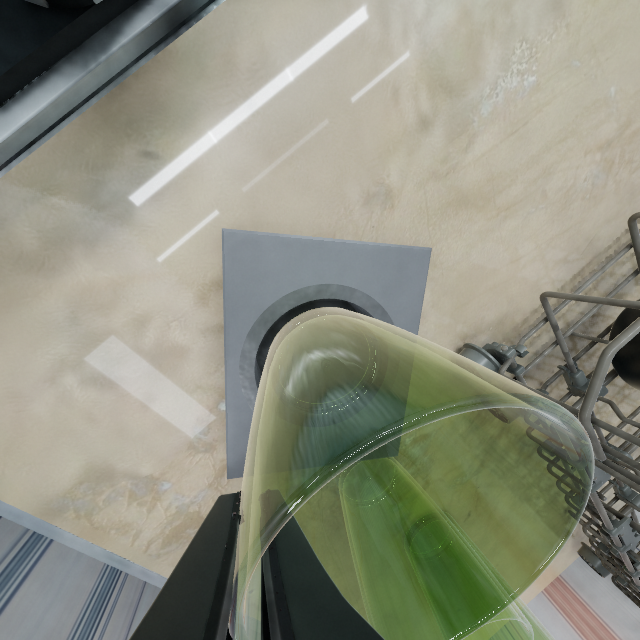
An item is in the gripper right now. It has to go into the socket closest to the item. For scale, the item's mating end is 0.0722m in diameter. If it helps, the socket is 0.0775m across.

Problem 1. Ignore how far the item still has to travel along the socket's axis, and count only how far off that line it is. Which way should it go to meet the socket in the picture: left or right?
Right
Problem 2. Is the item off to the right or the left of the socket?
It's off to the left.
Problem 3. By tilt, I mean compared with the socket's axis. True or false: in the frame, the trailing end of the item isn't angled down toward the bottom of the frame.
False
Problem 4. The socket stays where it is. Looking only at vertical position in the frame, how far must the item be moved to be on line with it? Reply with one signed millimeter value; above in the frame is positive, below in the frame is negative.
-5 mm
